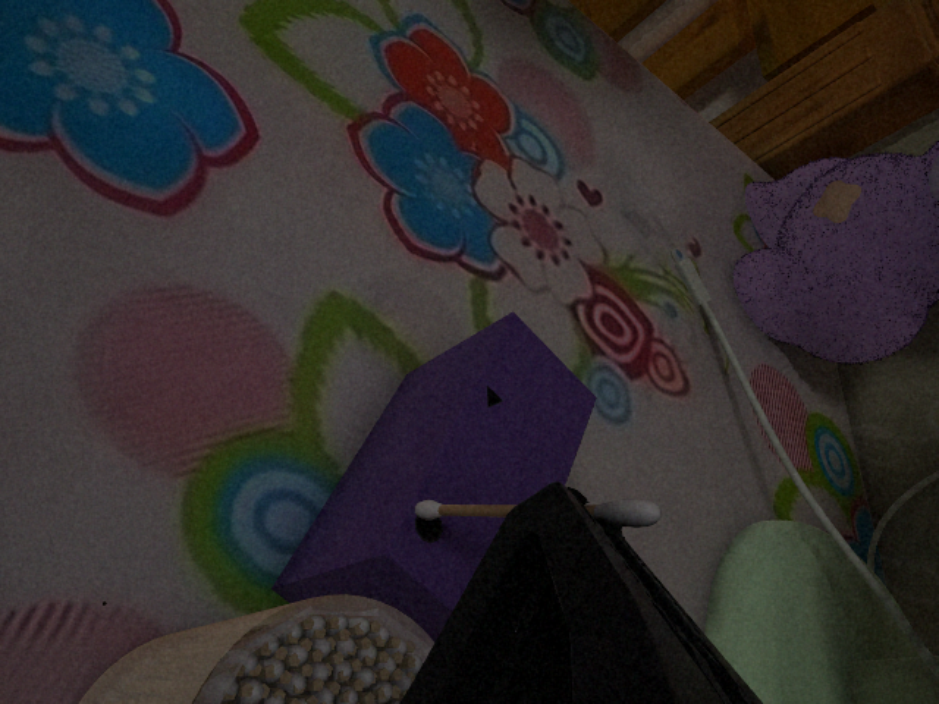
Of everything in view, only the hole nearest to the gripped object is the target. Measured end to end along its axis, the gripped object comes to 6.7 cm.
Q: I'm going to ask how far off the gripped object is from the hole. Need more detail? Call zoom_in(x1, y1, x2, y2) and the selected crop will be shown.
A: zoom_in(330, 420, 530, 620)
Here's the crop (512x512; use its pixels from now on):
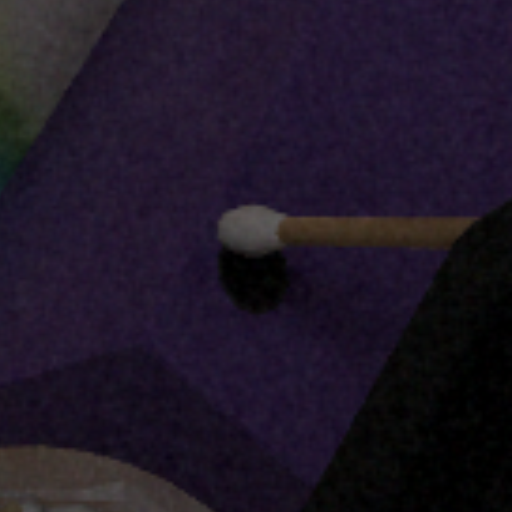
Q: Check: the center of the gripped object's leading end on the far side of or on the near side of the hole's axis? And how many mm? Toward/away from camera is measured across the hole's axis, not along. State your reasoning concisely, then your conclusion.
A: Leading end at [227, 230], hole at [253, 271]
Gap along the axis ≈ 4.9 mm
Pushed straight in, it lands at [193, 242]
Its miss has a component of 48.8 px to the near side
Scale that way ≈ 9.3 px/mm
Offset = 48.8 / 9.3 = 5.2 mm
=> 5.2 mm to the near side
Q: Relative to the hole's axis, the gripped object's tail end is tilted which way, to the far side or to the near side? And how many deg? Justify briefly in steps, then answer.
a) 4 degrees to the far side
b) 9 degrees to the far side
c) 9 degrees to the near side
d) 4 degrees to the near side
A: Leading end at [227, 230]
30 mm back along its center line: [441, 234]
If it were straight, that would be at [469, 143]
The difference has a component of 47.5 px to the near side
At about 9.93 px/mm, that's 47.5 / 9.93 = 4.8 mm
Its tail end leans asin(4.8 / 30) = 9° that way, so its leading end points to the far side
=> c
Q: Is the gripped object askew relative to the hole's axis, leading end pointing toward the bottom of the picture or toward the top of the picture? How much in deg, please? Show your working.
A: Leading end at [227, 230]
30 mm back along its center line: [441, 234]
If it were straight, that would be at [469, 143]
The difference has a component of 76.7 px toward the bottom of the picture
At about 14.18 px/mm, that's 76.7 / 14.18 = 5.4 mm
Its tail end leans asin(5.4 / 30) = 10° that way, so its leading end points toward the top of the picture
=> 10 degrees up
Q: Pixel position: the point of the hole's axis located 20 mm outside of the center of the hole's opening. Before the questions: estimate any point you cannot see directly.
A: [403, 222]
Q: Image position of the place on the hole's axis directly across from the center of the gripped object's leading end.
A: [288, 259]
